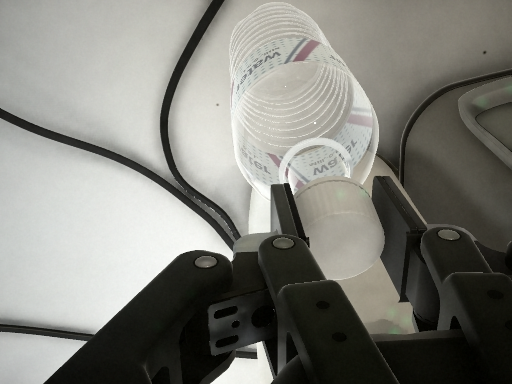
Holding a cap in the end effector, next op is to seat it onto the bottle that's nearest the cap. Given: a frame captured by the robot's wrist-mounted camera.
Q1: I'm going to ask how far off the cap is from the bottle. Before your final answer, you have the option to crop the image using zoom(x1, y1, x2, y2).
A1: zoom(270, 100, 450, 280)
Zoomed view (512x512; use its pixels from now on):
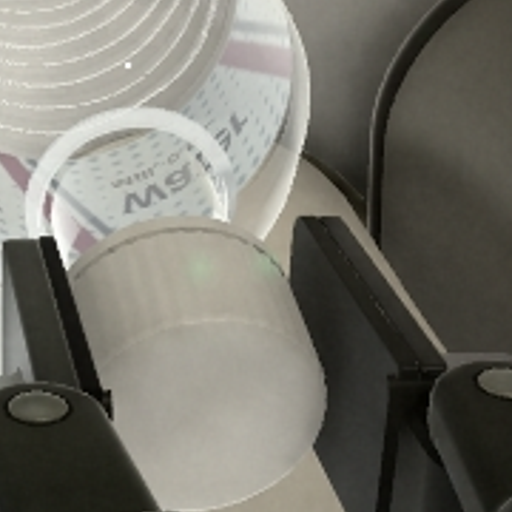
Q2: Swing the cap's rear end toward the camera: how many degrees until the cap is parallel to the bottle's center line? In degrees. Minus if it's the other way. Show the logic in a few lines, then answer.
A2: Leading end at x=168, y=316
10 mm back along its center line: x=185, y=373
If it were straight, that would be at x=184, y=366
The difference has a component of 6.7 px away from the camera
At about 7.59 px/mm, that's 6.7 / 7.59 = 0.9 mm
Its rear end leans asin(0.9 / 10) = 5° that way, so its leading end points toward the camera
=> 5
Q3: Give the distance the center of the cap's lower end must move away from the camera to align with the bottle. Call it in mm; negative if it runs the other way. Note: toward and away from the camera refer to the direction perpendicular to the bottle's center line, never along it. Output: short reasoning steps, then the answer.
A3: Leading end at x=168, y=316, bottle at x=151, y=270
Gap along the axis ≈ 19.2 mm
Pushed straight on, it lands at x=140, y=234
Its miss has a component of 37.6 px toward the camera
Scale that way ≈ 6.86 px/mm
Offset = 37.6 / 6.86 = 5.5 mm
=> 5.5
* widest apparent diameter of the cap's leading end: 245 px
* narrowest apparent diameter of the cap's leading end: 189 px
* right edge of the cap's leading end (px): x=286, y=280
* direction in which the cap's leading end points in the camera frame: [-0.07, -0.58, 0.81]
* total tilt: 5°
